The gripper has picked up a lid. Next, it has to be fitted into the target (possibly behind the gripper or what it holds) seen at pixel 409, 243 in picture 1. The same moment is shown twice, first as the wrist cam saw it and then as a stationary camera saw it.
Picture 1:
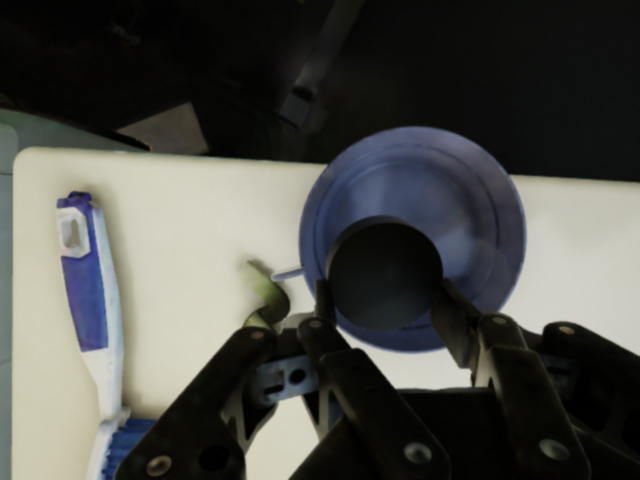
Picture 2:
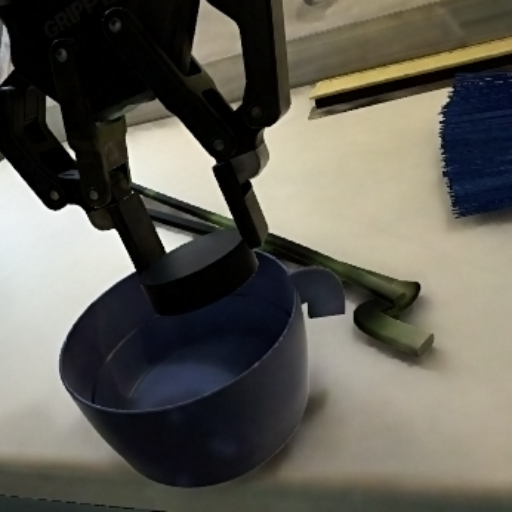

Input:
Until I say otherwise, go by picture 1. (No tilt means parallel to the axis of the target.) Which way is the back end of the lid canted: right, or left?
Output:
It's canted right.
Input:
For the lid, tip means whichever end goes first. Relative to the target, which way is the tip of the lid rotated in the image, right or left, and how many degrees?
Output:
Left, 9.7 degrees
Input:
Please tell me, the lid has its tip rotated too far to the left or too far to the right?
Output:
Too far to the left.
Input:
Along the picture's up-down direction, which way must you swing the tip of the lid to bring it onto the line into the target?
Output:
Downward
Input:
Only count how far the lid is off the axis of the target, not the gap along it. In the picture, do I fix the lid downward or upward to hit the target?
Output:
Fix it upward in the picture.
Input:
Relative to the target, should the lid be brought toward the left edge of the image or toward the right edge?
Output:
It should be brought toward the right edge.
